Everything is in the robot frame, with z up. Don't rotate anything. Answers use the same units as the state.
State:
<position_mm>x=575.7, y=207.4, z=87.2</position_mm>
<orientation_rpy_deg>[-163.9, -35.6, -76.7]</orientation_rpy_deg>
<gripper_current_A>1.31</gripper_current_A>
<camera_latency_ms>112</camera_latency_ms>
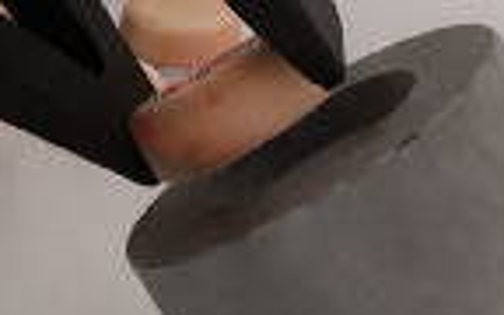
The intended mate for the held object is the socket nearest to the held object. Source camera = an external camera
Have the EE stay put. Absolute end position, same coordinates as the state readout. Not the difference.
x=575.7, y=207.4, z=87.2
